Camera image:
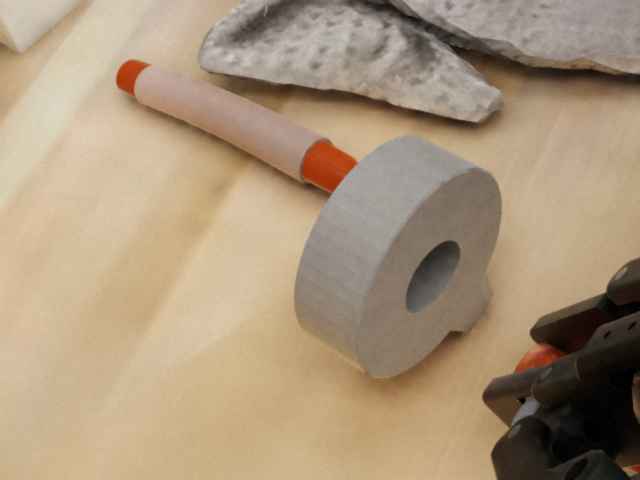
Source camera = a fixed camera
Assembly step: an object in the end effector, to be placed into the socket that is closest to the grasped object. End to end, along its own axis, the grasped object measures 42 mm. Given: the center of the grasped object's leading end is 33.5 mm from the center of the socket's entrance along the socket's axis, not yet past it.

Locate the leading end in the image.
(528, 372)

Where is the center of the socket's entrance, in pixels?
(433, 276)

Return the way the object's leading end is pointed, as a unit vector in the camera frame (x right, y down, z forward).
[-0.73, -0.37, 0.57]

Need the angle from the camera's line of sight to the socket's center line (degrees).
65

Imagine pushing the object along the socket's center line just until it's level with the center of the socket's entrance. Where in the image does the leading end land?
(429, 313)

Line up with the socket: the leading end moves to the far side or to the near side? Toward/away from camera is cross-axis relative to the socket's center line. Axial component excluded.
Near side

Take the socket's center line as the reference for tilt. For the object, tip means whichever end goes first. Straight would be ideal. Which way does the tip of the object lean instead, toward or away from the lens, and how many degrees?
Away from the lens, 5°

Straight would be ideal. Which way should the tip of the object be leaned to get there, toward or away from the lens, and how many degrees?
Toward the lens, 5°

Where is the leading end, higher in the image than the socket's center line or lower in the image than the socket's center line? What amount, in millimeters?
9.5 mm lower

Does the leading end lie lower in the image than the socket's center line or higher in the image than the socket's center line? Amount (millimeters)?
9.5 mm lower

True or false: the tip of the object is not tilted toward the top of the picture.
True

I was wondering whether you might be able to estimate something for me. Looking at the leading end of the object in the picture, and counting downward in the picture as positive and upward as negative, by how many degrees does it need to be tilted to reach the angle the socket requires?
-3°
